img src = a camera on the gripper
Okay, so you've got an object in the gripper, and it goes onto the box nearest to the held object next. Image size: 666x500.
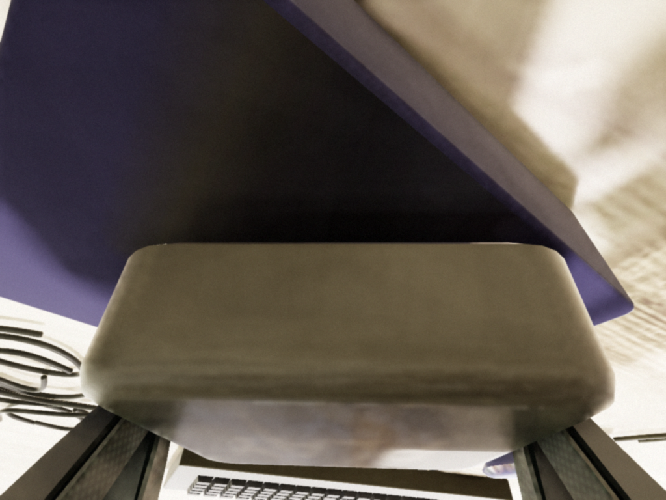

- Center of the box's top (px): [285, 295]
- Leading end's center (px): [342, 327]
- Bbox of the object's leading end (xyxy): [128, 236, 562, 377]
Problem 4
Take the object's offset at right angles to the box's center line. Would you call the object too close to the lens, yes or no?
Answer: Yes
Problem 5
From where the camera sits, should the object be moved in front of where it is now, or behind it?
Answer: behind
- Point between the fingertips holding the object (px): [340, 386]
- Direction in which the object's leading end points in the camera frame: [0.03, -0.79, 0.62]
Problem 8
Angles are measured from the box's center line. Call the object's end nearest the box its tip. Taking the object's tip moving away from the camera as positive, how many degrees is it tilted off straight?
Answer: -6°
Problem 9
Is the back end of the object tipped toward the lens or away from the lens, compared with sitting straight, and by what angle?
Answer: Away from the lens, 6°
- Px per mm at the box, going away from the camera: 2.0
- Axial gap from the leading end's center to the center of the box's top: 11.5 mm
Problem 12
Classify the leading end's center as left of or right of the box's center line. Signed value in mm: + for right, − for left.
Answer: 17.3
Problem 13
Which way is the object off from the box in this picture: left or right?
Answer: right
